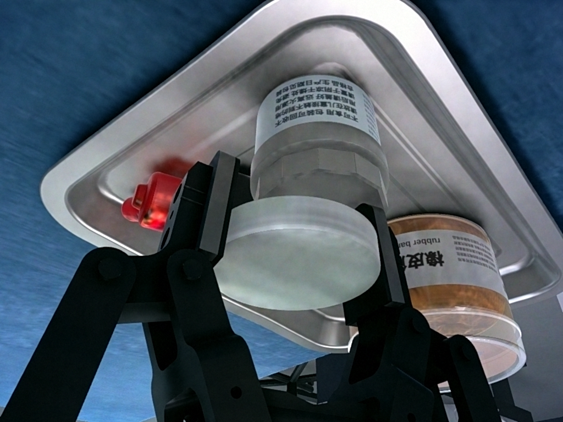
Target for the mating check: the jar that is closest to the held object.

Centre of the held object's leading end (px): (292,245)
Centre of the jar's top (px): (320,212)
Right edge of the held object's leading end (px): (376,242)
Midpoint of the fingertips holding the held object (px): (291,201)
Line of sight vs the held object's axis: 59 deg
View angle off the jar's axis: 54 deg
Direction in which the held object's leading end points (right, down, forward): [0.01, -0.82, 0.58]
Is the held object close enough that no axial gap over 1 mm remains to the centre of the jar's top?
No
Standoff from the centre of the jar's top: 17.9 mm
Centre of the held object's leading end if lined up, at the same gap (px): (323,257)
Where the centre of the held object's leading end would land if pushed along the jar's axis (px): (291,199)
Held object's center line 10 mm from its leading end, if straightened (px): (292,273)
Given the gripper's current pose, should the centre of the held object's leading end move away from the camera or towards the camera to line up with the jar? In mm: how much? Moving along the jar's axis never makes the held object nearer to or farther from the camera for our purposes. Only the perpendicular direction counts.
8.0 mm away
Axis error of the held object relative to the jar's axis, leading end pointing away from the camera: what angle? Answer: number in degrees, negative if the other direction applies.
-1
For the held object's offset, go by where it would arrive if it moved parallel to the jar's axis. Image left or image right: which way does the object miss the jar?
Image left
